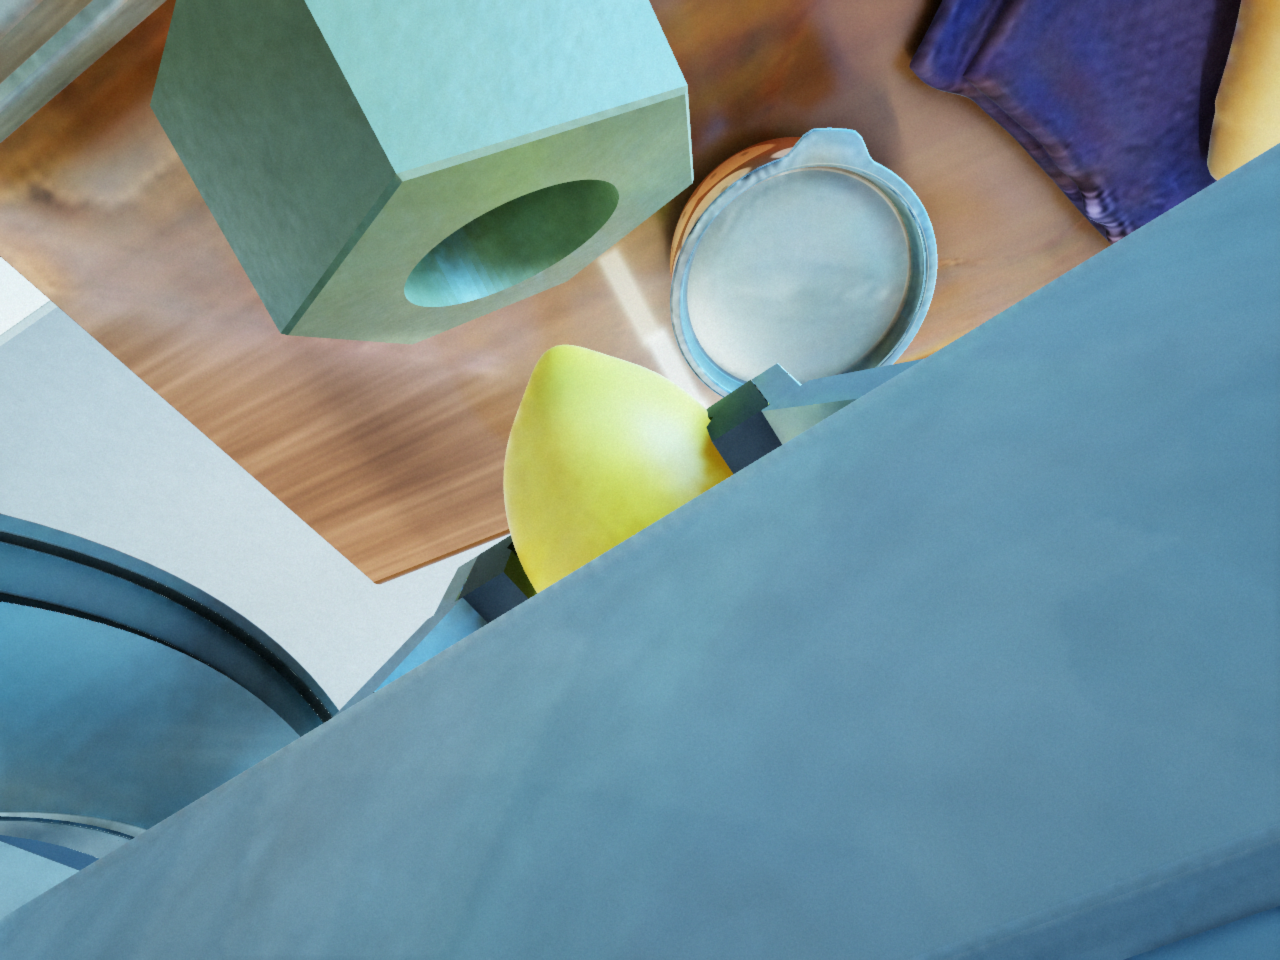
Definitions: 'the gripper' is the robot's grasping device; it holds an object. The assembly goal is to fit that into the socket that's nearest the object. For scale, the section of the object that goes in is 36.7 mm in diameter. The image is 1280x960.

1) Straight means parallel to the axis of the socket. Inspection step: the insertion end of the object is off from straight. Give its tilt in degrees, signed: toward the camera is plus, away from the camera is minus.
-2°
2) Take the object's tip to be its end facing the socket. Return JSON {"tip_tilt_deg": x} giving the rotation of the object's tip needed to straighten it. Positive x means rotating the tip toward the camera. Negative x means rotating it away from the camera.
{"tip_tilt_deg": 2}
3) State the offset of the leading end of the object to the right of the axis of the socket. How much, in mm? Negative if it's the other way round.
-2.0
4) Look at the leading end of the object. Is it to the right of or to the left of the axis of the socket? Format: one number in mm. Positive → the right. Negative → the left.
-2.0
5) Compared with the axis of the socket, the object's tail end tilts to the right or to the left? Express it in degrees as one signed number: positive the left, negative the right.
1
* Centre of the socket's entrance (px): (515, 250)
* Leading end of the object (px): (552, 347)
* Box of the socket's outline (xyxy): [404, 179, 618, 306]
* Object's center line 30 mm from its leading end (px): (631, 508)
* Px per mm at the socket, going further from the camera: 2.0
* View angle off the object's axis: 80°
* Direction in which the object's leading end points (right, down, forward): [-0.44, -0.89, -0.08]
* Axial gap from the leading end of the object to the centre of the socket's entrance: 16.6 mm
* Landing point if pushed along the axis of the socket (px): (504, 255)
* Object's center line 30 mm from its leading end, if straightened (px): (633, 506)
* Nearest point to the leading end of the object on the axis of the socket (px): (562, 342)
